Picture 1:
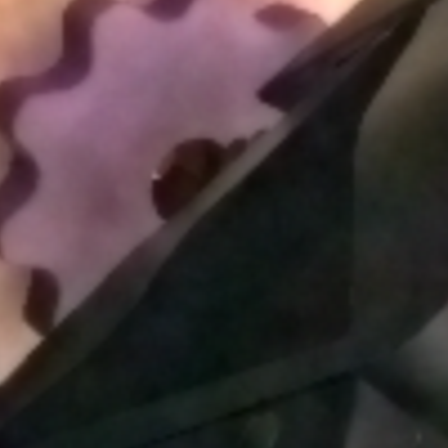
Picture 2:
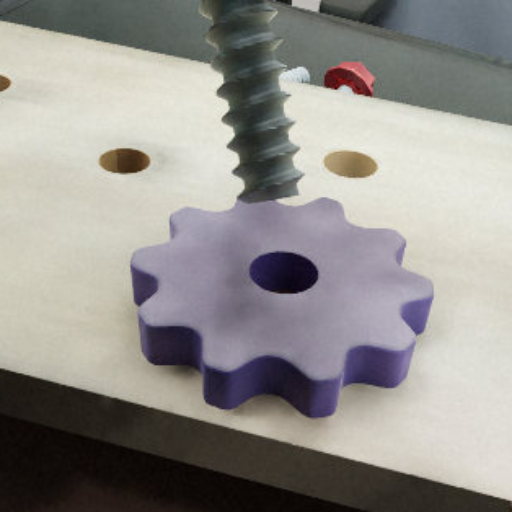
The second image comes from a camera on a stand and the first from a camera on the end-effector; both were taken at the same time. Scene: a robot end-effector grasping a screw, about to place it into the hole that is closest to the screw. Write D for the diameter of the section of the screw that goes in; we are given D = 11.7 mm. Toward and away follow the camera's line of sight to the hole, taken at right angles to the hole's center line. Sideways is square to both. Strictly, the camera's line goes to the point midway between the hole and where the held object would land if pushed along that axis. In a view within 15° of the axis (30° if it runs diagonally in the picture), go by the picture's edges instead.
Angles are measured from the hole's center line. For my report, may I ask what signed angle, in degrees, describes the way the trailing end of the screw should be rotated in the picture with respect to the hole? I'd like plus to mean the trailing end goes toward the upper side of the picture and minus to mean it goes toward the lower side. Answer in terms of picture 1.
-33°
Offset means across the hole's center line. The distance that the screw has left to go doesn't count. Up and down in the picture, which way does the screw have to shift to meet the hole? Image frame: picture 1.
Down
